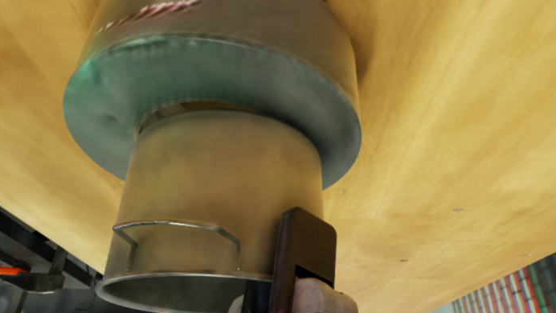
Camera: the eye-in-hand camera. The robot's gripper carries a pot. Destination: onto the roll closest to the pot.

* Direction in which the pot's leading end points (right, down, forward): [0.02, -0.88, 0.47]

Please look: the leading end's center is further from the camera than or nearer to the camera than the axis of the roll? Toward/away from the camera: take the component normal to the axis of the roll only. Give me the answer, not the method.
Further

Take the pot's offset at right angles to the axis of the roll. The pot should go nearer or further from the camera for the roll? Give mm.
Nearer, 2 mm.
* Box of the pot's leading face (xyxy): [137, 105, 317, 197]
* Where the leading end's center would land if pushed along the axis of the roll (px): (229, 154)
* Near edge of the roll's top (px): (226, 39)
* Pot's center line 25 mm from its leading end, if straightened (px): (223, 206)
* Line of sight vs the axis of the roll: 58°

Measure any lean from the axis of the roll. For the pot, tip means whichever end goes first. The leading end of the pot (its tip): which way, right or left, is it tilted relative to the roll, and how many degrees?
Left, 2°

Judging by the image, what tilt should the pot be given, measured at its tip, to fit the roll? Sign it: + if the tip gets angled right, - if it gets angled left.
2°
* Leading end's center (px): (228, 160)
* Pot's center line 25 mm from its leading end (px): (225, 206)
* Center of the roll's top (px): (216, 150)
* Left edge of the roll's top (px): (67, 132)
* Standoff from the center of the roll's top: 3 mm

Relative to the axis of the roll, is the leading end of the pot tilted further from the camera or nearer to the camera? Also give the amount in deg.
1° nearer

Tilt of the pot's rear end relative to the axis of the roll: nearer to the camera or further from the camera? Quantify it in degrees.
1° further
